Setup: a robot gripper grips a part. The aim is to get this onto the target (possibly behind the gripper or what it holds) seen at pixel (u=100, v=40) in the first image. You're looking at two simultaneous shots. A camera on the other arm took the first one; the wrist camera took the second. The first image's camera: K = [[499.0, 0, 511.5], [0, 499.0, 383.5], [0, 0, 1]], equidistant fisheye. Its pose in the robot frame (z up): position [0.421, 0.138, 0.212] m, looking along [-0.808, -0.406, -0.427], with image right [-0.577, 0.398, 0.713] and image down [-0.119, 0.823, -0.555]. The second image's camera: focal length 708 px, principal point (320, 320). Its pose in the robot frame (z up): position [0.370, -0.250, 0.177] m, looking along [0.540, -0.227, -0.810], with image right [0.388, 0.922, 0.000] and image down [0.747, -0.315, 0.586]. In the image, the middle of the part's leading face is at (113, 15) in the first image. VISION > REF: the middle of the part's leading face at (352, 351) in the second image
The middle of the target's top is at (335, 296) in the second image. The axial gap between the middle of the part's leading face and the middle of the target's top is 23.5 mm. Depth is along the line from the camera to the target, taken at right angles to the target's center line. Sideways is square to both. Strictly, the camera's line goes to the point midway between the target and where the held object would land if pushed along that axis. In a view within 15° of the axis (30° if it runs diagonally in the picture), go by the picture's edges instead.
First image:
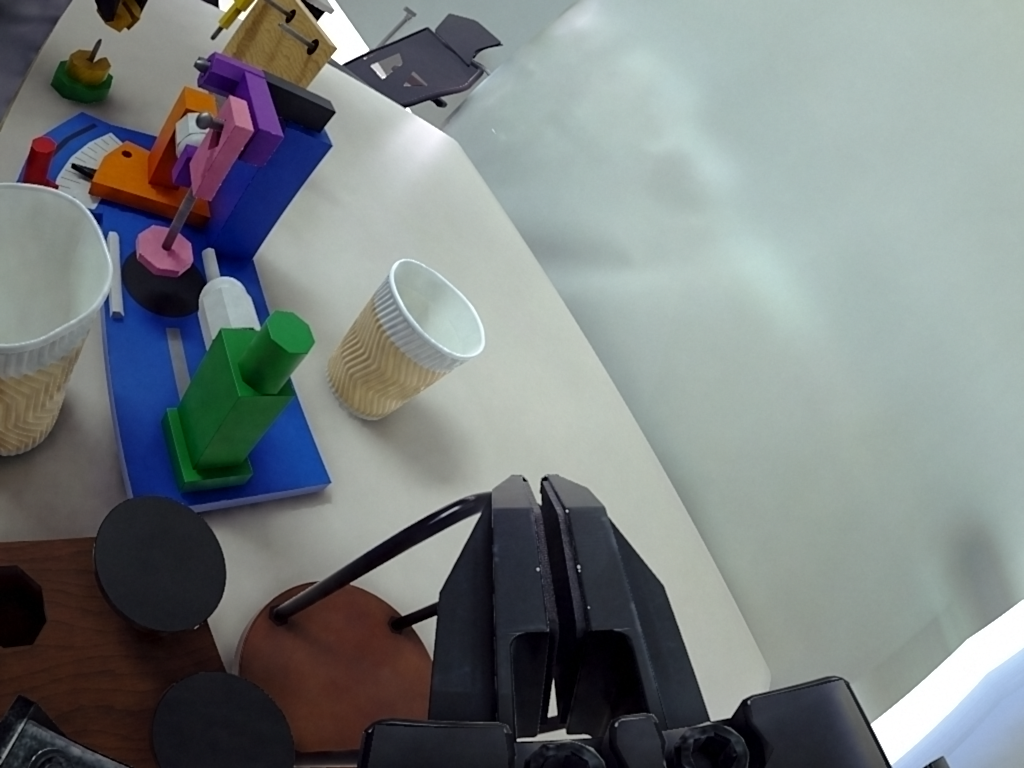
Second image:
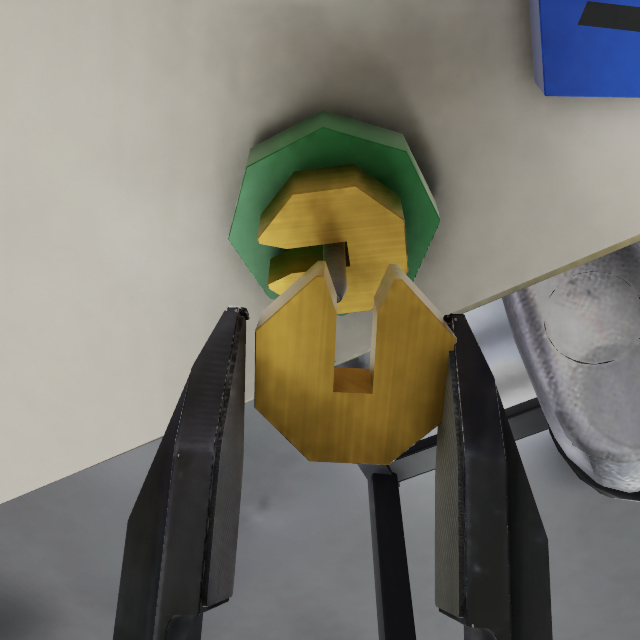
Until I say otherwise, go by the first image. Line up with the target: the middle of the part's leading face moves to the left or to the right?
Left
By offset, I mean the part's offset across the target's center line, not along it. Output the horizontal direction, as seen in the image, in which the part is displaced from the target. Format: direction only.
right
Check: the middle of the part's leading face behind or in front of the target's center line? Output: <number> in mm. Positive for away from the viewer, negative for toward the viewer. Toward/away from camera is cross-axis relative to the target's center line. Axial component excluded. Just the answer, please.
-4
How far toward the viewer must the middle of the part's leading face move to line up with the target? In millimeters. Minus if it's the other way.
-4
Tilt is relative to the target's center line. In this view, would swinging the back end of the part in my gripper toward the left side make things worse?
No
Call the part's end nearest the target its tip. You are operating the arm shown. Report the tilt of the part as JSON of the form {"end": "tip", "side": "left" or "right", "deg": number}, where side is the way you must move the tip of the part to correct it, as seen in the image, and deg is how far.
{"end": "tip", "side": "right", "deg": 18}
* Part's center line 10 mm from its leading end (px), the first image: (122, 6)
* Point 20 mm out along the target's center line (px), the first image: (110, 17)
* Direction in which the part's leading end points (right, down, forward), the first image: [-0.90, 0.40, 0.19]
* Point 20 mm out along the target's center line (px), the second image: (337, 350)
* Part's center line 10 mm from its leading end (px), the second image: (353, 368)
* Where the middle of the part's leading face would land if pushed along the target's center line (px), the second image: (348, 286)
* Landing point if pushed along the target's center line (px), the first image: (100, 42)
